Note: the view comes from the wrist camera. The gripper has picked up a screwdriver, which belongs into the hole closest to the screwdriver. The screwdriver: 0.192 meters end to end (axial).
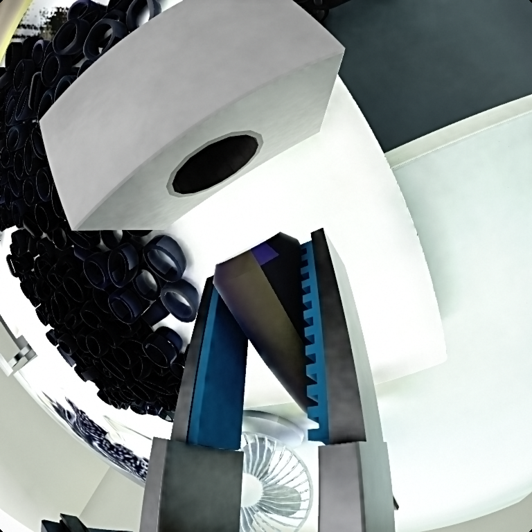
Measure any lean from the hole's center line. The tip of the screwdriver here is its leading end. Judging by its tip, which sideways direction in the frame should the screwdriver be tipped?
Left

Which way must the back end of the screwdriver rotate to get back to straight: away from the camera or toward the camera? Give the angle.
Toward the camera, 5°

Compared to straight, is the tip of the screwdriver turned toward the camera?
Yes

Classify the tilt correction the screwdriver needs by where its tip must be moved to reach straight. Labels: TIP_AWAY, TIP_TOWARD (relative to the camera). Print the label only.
TIP_AWAY

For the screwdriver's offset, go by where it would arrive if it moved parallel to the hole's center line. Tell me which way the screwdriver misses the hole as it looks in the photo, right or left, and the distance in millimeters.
Left, 4 millimeters

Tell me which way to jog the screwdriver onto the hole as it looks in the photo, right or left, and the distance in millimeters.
Right, 4 millimeters

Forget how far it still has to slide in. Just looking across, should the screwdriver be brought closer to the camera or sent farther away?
farther away
